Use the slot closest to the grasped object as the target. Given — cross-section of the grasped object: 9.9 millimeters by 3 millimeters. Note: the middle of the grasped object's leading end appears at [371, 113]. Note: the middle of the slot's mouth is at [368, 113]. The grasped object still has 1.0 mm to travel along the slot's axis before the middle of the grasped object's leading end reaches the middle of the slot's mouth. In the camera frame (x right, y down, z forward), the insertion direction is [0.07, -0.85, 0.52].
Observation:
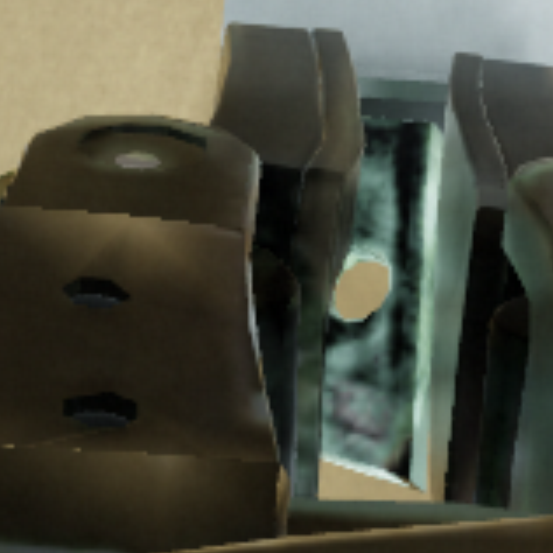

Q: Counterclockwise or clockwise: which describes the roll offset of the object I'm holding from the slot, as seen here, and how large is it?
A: Counterclockwise, 20°.

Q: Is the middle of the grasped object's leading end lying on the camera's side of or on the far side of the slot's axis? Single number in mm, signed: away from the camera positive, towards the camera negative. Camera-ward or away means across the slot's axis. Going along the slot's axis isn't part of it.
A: -2.7

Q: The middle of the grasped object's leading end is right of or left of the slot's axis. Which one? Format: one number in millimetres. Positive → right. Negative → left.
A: 0.2

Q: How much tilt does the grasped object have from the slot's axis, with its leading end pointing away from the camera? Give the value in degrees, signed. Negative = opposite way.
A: -1

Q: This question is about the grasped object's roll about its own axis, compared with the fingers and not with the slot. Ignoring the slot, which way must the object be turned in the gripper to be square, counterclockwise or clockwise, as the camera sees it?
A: It must be turned clockwise in the gripper.

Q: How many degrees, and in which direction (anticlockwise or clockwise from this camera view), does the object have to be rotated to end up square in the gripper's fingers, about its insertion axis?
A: 21°, clockwise
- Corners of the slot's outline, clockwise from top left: [277, 91], [462, 103], [456, 135], [276, 123]
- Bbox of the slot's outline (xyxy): [276, 91, 462, 135]
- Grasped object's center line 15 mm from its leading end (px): [358, 326]
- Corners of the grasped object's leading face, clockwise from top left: [298, 109], [432, 101], [444, 117], [312, 124]
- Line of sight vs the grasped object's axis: 70 deg
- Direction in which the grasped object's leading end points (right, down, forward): [0.07, -0.86, 0.50]
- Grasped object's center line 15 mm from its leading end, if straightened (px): [360, 324]
